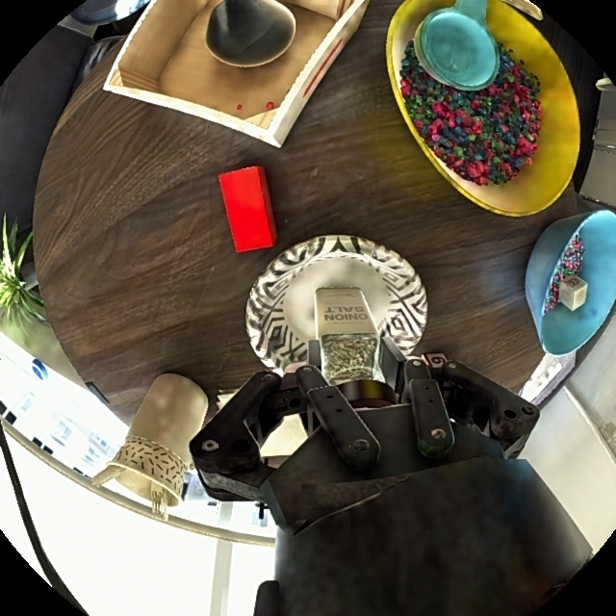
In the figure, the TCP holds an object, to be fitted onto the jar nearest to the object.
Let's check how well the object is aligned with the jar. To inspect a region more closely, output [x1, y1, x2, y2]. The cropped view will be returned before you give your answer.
[290, 320, 440, 470]
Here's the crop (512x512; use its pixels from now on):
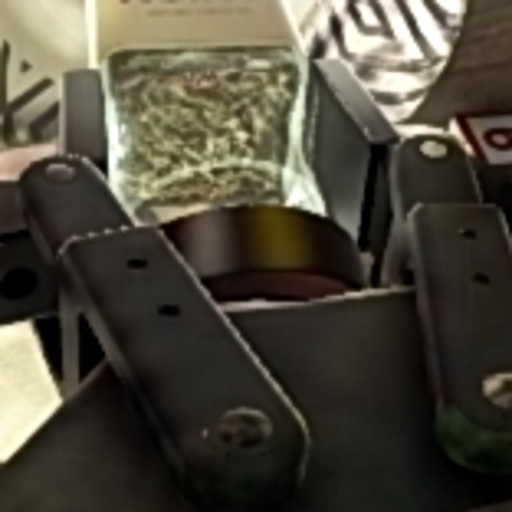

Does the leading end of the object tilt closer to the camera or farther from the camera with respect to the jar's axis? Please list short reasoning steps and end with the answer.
Leading end at (230, 288)
10 mm back along its center line: (237, 339)
If it were straight, that would be at (238, 337)
The difference has a component of 2.6 px farther from the camera
At about 3.57 px/mm, that's 2.6 / 3.57 = 0.7 mm
Its rear end leans asin(0.7 / 10) = 4° that way, so its leading end points closer to the camera
So: closer

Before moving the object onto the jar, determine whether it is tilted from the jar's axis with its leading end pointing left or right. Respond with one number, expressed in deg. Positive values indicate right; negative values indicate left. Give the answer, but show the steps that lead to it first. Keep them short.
Leading end at (230, 288)
10 mm back along its center line: (237, 339)
If it were straight, that would be at (238, 337)
The difference has a component of 1.9 px left
At about 6.43 px/mm, that's 1.9 / 6.43 = 0.3 mm
Its rear end leans asin(0.3 / 10) = 2° that way, so its leading end points right
So: 2

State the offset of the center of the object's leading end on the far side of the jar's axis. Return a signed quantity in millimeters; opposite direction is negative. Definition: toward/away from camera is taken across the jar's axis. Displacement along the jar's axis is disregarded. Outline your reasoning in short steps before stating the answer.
Leading end at (230, 288), jar at (219, 238)
Gap along the axis ≈ 14.3 mm
Pushed straight on, it lands at (218, 226)
Its miss has a component of 11.5 px closer to the camera
Scale that way ≈ 3.74 px/mm
Offset = 11.5 / 3.74 = 3.1 mm
So: -3.1
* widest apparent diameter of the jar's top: 218 px
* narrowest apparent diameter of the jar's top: 143 px
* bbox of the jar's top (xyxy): [112, 160, 326, 303]
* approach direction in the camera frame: [0.00, -0.49, 0.87]
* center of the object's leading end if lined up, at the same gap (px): (231, 300)
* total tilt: 4°
